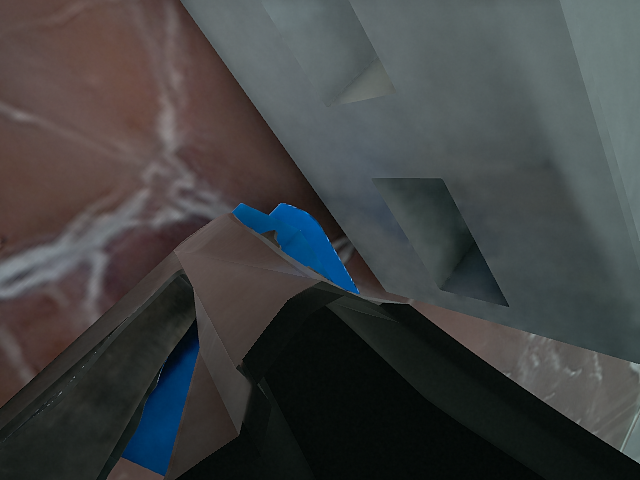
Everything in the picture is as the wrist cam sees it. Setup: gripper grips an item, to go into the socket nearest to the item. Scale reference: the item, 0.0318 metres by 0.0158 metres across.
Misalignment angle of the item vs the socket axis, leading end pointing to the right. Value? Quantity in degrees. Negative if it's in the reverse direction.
0.3
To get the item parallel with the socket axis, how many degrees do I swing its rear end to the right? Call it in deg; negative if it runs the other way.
0.3
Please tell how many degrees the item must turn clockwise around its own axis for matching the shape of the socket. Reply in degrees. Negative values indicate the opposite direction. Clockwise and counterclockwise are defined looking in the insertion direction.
-15.1
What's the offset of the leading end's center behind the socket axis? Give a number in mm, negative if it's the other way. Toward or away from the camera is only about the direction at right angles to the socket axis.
-1.2
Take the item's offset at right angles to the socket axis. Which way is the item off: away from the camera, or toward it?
toward
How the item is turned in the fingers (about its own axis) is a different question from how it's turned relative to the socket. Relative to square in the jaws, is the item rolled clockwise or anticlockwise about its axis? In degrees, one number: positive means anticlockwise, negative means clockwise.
-14.4
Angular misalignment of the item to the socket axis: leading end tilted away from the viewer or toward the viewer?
Toward
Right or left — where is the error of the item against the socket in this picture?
Left
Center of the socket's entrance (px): (440, 243)
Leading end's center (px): (323, 253)
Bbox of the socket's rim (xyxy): [370, 177, 510, 307]
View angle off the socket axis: 60.7°
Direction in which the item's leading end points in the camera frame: [0.63, -0.71, 0.31]
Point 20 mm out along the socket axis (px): (383, 320)
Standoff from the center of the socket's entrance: 17.6 mm
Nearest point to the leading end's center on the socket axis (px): (390, 310)
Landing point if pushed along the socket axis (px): (377, 190)
